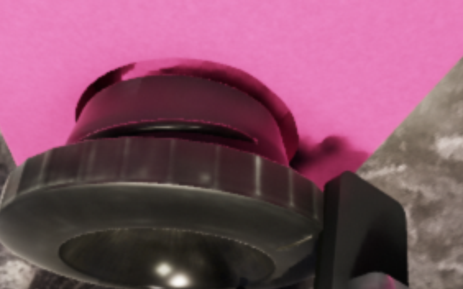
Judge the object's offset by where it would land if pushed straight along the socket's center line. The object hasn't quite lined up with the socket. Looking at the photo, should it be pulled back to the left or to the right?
It should be pulled back to the right.
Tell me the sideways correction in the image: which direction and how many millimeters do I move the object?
Right, 2.5 mm
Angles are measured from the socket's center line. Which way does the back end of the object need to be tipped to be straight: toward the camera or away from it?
The back end needs to be tipped toward the camera.
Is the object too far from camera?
No
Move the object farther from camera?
Yes
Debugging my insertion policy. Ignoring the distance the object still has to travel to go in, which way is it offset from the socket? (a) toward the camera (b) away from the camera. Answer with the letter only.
a
